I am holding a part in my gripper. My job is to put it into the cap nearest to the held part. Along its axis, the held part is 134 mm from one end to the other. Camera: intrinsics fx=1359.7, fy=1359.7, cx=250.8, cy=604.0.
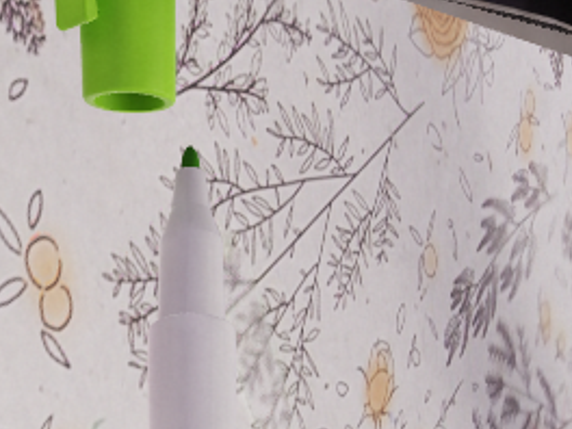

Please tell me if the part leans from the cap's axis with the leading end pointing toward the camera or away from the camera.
Away
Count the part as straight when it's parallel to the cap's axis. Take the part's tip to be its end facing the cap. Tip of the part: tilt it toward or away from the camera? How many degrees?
Toward, 19°
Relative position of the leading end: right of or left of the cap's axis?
Right
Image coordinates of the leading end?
(190,146)
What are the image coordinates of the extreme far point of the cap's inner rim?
(130,109)
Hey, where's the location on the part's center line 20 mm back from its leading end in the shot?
(191,301)
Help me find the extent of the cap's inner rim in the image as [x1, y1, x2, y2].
[94, 92, 164, 109]
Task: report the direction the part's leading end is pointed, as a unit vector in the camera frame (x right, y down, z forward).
[-0.02, -0.98, 0.20]
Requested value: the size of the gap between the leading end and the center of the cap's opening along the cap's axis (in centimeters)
0.52
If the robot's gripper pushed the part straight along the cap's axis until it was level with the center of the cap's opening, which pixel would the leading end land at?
(189,101)
